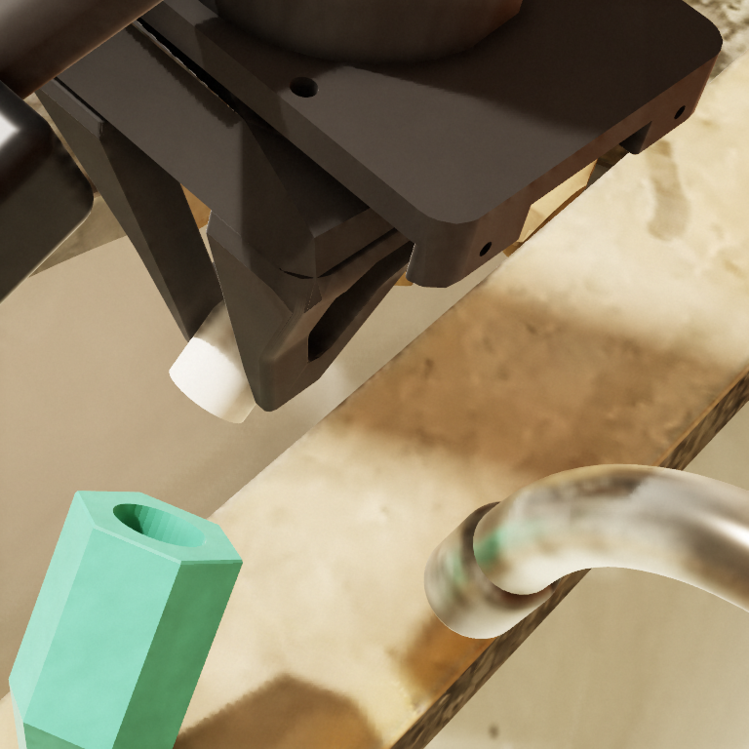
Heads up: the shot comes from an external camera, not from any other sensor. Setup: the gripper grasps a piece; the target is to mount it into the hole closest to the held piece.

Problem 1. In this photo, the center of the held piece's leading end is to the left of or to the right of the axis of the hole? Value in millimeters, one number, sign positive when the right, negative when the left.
-0.1
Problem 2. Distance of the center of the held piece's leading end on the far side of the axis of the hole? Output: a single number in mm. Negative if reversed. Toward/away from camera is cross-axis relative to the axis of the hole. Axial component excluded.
-0.2
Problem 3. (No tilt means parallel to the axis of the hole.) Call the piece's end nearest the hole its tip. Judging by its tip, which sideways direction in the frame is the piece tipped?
Left
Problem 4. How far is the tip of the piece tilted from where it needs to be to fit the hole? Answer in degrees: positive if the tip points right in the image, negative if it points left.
-15°
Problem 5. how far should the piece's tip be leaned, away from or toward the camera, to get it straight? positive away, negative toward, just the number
-4°
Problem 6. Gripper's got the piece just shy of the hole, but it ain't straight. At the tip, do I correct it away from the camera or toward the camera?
Toward
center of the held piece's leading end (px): (206, 395)
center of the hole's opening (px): (159, 524)
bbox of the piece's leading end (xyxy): [169, 367, 244, 423]
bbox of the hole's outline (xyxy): [113, 503, 206, 546]
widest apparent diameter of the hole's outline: 99 px
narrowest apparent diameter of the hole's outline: 30 px
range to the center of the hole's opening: 35.0 cm
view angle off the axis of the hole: 73 degrees
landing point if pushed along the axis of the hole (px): (159, 525)
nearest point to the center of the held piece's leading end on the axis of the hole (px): (207, 395)
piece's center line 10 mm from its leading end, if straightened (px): (225, 345)
